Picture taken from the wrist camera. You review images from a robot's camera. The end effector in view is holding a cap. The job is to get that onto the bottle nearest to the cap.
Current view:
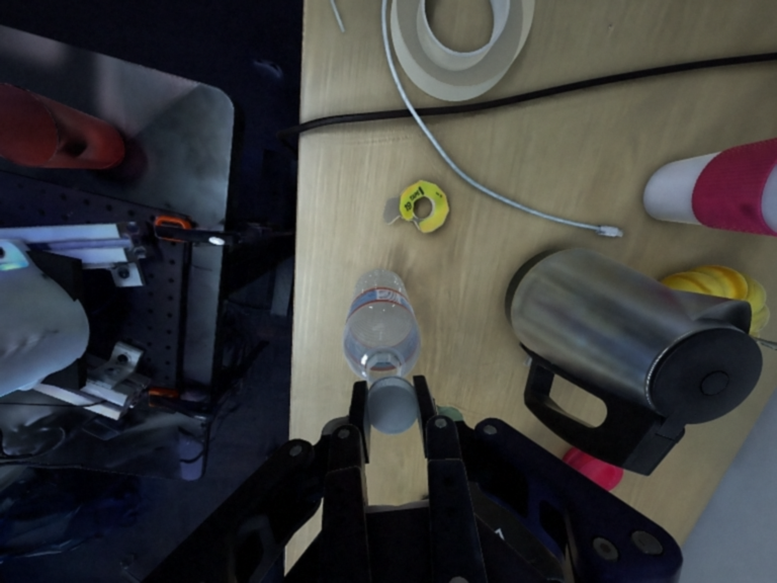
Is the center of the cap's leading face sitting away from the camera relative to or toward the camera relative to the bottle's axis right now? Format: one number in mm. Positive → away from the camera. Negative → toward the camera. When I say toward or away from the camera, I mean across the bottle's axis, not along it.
-0.6
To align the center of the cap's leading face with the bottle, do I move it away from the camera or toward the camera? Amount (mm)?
Away, 0.6 mm
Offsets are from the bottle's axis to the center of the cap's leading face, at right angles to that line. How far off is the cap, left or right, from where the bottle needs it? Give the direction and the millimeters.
4.1 mm right
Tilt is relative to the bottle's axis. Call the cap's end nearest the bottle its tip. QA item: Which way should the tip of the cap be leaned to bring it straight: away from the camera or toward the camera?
The tip should be leaned 13.0° toward the camera.
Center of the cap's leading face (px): (391, 399)
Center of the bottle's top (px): (383, 375)
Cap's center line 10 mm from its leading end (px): (392, 408)
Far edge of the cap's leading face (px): (393, 424)
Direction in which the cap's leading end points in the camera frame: [-0.01, -0.07, 1.00]
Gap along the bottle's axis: 26.0 mm
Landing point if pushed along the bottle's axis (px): (389, 373)
